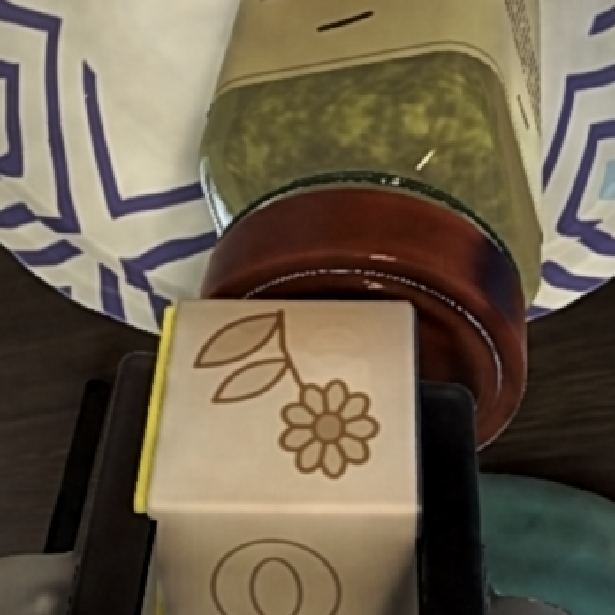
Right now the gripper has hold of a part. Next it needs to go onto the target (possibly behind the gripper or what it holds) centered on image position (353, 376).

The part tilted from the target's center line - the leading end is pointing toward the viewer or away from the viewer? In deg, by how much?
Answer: away, 1.3 degrees
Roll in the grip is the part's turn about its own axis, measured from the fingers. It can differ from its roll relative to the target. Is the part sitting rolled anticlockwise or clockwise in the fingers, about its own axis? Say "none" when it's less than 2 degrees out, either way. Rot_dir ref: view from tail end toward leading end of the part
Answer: anticlockwise
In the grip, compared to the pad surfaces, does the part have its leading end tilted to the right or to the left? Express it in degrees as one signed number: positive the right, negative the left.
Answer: -0.5
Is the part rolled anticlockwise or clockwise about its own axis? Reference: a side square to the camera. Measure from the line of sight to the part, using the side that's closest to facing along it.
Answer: anticlockwise
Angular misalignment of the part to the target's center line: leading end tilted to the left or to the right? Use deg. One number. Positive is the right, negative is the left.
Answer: -4.1
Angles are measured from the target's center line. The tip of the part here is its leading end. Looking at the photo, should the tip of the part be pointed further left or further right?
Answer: It should be pointed further right.
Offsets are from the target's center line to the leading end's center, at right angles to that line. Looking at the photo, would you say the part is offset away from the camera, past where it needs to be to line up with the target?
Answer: No
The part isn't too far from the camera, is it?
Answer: No, it isn't.
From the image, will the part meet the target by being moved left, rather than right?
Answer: No
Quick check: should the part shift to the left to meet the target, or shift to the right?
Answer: It should shift to the right.
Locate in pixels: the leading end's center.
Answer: (295, 380)
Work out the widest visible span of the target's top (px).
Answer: 342 px
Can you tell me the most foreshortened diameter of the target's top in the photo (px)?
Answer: 221 px
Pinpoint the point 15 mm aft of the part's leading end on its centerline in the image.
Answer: (289, 478)
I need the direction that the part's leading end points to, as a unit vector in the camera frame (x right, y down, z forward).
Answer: [0.02, -0.66, 0.75]
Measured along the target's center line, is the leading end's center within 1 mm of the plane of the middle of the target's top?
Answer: no
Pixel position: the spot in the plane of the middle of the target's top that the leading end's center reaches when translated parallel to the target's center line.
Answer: (299, 354)
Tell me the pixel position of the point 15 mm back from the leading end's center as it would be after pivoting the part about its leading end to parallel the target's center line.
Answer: (279, 479)
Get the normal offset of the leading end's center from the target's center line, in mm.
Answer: 7.8 mm
